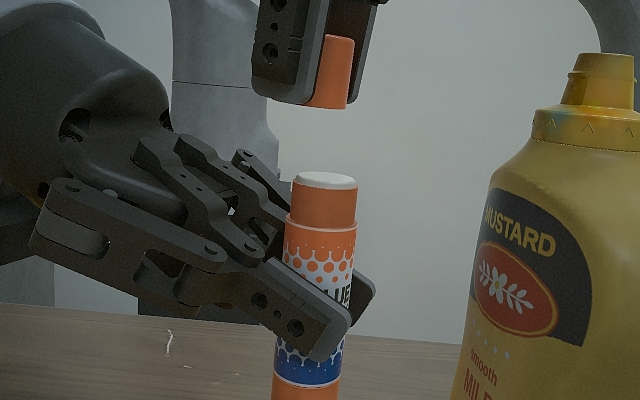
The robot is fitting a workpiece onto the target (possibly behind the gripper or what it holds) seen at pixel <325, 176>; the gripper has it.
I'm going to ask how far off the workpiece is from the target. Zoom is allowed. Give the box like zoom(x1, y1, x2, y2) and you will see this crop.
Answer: zoom(240, 30, 410, 200)
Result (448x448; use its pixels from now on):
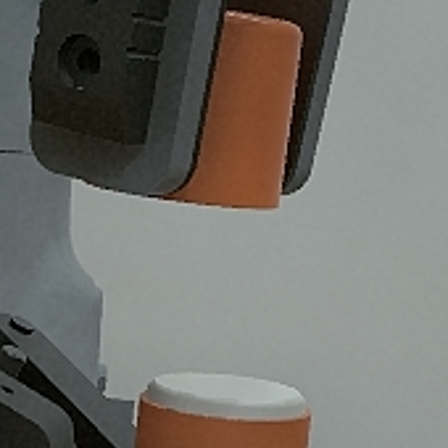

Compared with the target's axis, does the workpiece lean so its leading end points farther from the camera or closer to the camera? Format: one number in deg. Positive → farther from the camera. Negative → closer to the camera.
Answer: +2

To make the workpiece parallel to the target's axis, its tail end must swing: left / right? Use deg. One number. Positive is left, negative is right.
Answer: +2

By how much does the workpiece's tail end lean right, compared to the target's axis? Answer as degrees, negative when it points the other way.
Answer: +2

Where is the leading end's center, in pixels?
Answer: (181, 194)

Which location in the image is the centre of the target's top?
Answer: (226, 385)

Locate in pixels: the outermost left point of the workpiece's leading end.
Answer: (83, 181)

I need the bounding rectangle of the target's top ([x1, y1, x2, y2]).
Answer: [146, 371, 305, 401]

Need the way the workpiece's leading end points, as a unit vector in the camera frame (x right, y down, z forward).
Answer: [-0.13, 0.96, 0.24]

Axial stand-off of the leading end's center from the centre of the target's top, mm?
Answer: 26.1 mm

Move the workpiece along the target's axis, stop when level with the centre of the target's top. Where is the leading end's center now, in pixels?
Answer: (165, 379)

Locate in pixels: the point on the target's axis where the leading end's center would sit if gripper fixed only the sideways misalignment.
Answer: (243, 200)
